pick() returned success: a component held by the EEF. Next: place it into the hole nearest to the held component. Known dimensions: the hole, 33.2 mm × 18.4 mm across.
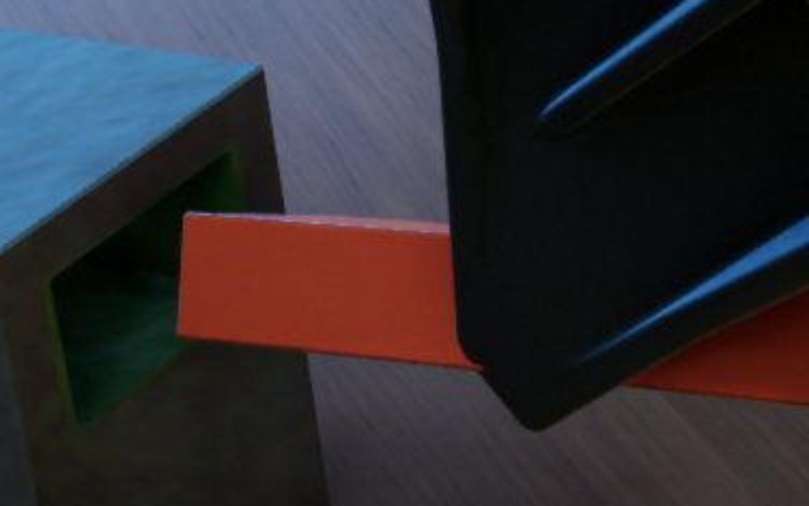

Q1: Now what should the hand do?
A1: Tilt the component's tail end 4° down in the image and 3° away from the camera, pivoting on its leading end. Roll it 26° counterclockwise, as seen from its tail end. Move the component 3 mm down in the image and 5 mm towards the camera. Then slide it straight in.

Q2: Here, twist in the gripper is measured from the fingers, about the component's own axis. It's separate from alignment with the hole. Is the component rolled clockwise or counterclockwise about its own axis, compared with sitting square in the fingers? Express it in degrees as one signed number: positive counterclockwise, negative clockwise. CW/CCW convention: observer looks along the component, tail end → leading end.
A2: -28

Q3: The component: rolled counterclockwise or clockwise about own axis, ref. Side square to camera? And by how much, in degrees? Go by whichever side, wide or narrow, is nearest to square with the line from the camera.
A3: counterclockwise, 3°
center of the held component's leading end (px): (258, 275)
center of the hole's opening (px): (155, 287)
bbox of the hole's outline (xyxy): [49, 149, 252, 431]
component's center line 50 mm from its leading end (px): (654, 311)
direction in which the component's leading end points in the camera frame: [-0.76, -0.09, 0.64]
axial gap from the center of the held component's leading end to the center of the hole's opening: 9 mm
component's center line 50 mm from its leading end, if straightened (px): (663, 350)
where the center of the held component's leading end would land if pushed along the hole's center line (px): (188, 262)
